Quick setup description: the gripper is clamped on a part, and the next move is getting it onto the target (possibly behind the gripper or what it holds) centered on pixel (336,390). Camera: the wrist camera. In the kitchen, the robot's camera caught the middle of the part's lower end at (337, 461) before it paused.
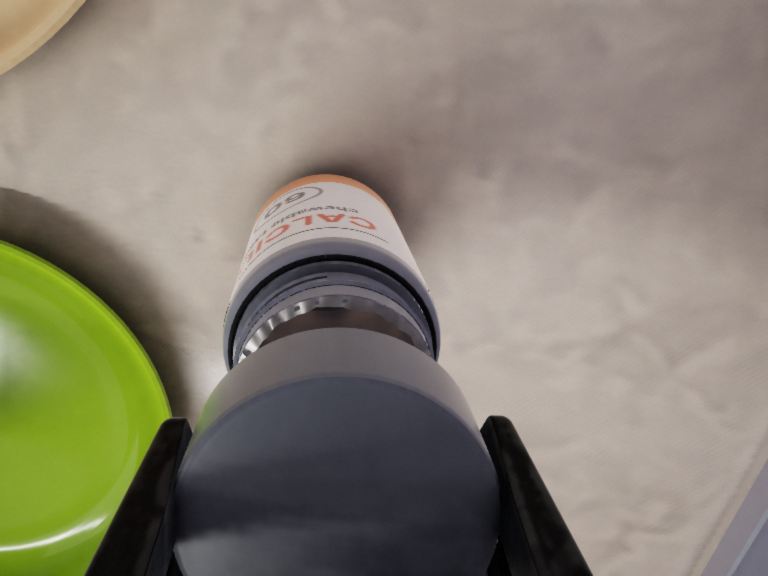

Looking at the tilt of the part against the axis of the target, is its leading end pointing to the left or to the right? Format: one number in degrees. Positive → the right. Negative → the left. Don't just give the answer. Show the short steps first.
Leading end at (337, 461)
10 mm back along its center line: (338, 495)
If it were straight, that would be at (340, 498)
The difference has a component of 1.6 px to the left
At about 6.38 px/mm, that's 1.6 / 6.38 = 0.3 mm
Its tail end leans asin(0.3 / 10) = 2° that way, so its leading end points to the right
So: 2
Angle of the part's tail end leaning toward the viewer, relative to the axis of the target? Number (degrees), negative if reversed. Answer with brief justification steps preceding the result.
If it were straight, the part would be seen about 35° from end-on
It's seen about 31° from end-on
Its tail end leans 35 - 31 = 4° toward the viewer, so its leading end points away from the viewer
So: 4
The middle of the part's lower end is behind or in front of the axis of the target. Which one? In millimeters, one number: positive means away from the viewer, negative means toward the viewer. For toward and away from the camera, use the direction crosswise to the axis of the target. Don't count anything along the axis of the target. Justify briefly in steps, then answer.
Leading end at (337, 461), target at (336, 390)
Gap along the axis ≈ 21.3 mm
Pushed straight on, it lands at (334, 399)
Its miss has a component of 8.9 px away from the viewer
Scale that way ≈ 4.39 px/mm
Offset = 8.9 / 4.39 = 2.0 mm
So: 2.0
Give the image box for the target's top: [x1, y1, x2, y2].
[233, 296, 437, 476]
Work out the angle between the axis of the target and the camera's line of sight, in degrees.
29°
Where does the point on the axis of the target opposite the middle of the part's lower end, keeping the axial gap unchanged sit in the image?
(341, 451)
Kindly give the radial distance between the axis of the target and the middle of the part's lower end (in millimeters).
2.1 mm
